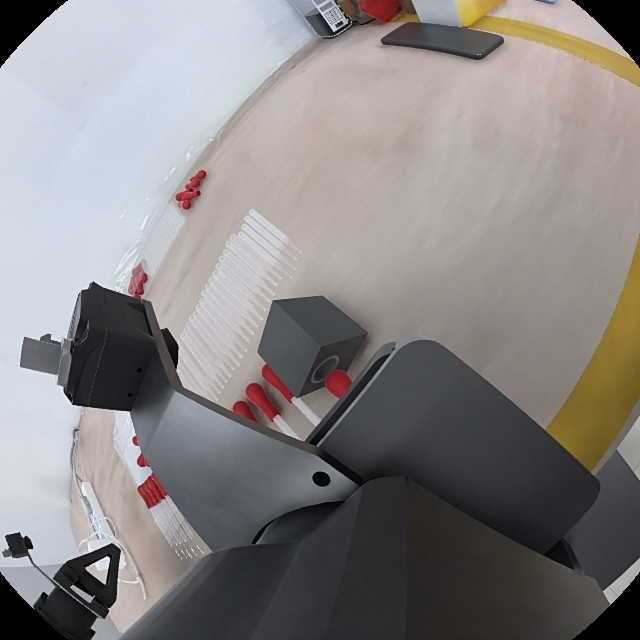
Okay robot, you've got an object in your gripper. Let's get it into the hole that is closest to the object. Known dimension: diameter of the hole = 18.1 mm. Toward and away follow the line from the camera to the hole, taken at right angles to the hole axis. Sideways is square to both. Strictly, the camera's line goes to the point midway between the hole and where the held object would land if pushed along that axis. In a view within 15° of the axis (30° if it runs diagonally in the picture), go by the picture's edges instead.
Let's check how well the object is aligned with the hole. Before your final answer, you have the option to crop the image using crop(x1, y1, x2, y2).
crop(260, 330, 360, 430)
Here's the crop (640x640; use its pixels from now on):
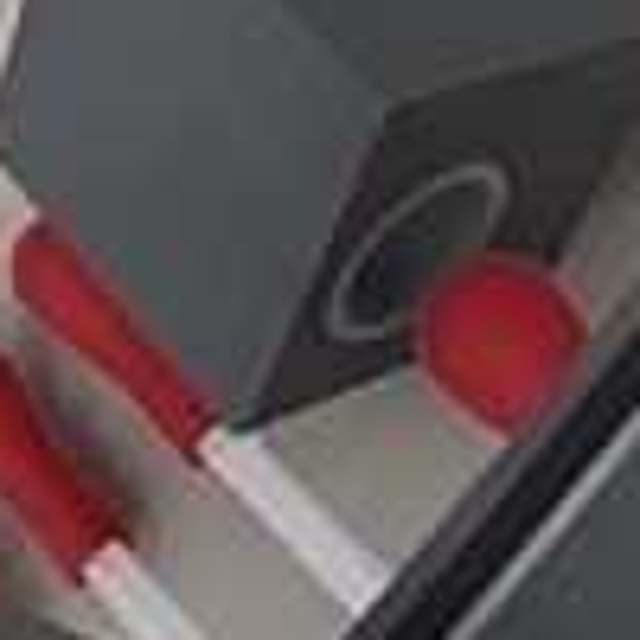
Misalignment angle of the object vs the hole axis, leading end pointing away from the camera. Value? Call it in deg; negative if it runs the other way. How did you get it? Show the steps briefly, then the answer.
Leading end at (445, 282)
10 mm back along its center line: (511, 349)
If it were straight, that would be at (515, 351)
The difference has a component of 3.5 px toward the camera
At about 3.43 px/mm, that's 3.5 / 3.43 = 1.0 mm
Its back end leans asin(1.0 / 10) = 6° that way, so its leading end points away from the camera
=> 6
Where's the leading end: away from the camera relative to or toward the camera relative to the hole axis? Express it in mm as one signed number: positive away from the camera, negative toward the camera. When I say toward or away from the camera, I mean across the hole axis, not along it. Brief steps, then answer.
Leading end at (445, 282), hole at (419, 254)
Gap along the axis ≈ 0.9 mm
Pushed straight in, it lands at (439, 276)
Its miss has a component of 29.7 px away from the camera
Scale that way ≈ 4.06 px/mm
Offset = 29.7 / 4.06 = 7.3 mm
=> 7.3
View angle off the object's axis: 62 degrees
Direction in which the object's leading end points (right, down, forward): [-0.60, -0.53, 0.60]
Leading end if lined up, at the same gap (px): (425, 261)
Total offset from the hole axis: 7.3 mm
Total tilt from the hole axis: 6 degrees
